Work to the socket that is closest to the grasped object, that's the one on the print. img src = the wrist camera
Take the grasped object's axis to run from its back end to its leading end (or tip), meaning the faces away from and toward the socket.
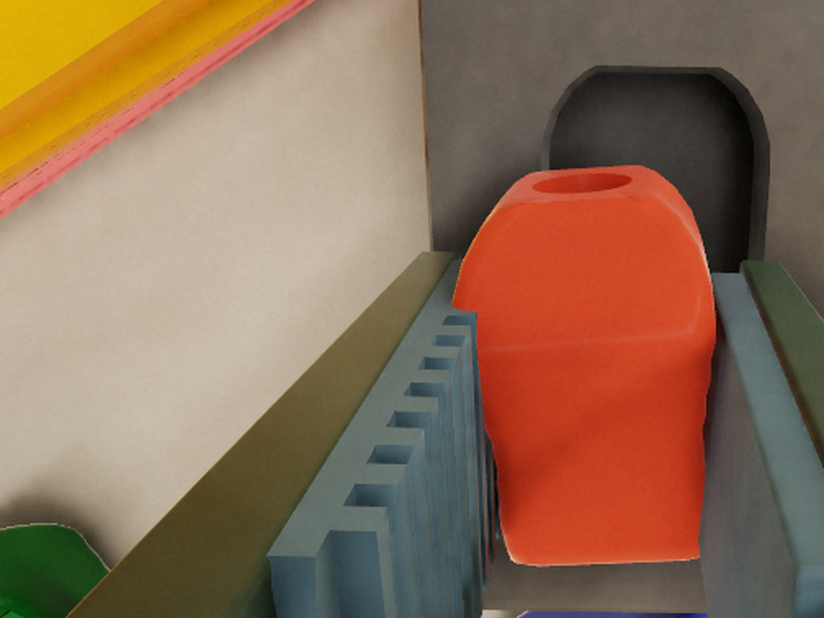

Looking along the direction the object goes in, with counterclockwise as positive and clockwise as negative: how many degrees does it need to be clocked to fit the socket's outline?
-4.6°
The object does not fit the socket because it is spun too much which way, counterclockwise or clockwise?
counterclockwise
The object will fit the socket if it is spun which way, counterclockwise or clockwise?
clockwise
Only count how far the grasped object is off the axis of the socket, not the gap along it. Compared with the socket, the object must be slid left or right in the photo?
Right
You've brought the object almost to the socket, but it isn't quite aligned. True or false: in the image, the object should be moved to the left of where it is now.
False
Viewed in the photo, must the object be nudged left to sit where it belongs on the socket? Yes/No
No
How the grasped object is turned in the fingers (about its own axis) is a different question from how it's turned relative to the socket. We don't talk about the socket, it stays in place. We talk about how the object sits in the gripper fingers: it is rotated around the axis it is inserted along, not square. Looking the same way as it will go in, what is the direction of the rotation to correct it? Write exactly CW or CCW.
CW
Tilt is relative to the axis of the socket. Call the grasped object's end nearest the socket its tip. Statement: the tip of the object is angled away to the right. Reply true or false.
true
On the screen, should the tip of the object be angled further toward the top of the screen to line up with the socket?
No
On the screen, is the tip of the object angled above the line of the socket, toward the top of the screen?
Yes
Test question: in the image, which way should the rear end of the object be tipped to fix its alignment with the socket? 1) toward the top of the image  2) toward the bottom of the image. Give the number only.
1
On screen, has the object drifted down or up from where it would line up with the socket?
Down
